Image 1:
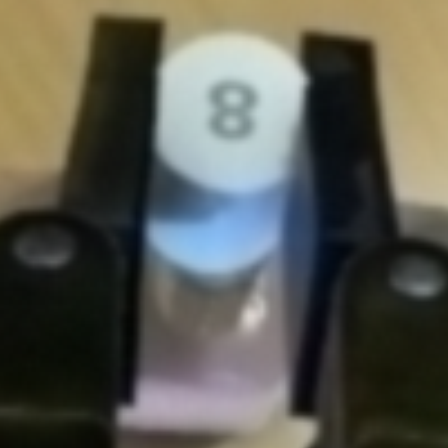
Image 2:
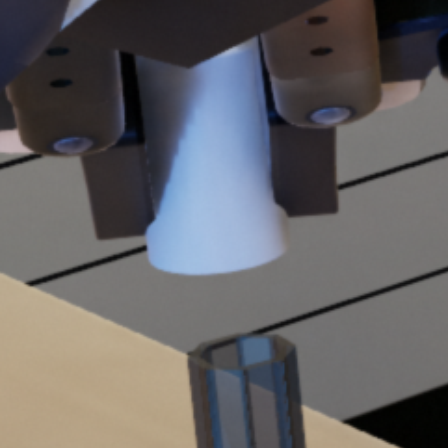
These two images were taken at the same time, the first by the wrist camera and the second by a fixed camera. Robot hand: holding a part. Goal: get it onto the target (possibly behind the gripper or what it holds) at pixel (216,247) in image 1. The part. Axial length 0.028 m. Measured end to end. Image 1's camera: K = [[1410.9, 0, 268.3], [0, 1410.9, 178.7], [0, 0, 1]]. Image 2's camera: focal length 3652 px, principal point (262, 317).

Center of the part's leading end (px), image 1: (213, 199)
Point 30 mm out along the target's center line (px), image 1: (236, 171)
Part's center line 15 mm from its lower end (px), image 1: (222, 154)
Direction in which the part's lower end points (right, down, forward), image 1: [-0.10, 0.33, 0.94]
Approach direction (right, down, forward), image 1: [-0.11, 0.31, 0.95]
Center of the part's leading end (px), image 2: (219, 251)
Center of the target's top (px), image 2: (241, 351)
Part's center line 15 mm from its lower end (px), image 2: (206, 136)
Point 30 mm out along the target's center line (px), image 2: (216, 121)
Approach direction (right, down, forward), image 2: [0.10, 0.94, 0.34]
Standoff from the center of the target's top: 12.6 mm
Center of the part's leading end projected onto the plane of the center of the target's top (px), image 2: (230, 346)
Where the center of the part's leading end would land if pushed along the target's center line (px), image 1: (206, 229)
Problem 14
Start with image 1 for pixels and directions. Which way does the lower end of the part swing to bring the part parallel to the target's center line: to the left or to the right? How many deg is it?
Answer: Left, 0.5°
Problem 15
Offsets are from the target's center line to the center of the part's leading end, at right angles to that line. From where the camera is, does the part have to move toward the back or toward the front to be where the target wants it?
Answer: front
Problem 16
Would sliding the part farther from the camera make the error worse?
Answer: Yes
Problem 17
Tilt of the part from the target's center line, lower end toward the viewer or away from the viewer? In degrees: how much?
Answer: Toward, 1.2°
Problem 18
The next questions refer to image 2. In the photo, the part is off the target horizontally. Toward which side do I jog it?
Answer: The right side
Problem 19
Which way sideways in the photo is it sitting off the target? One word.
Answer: left
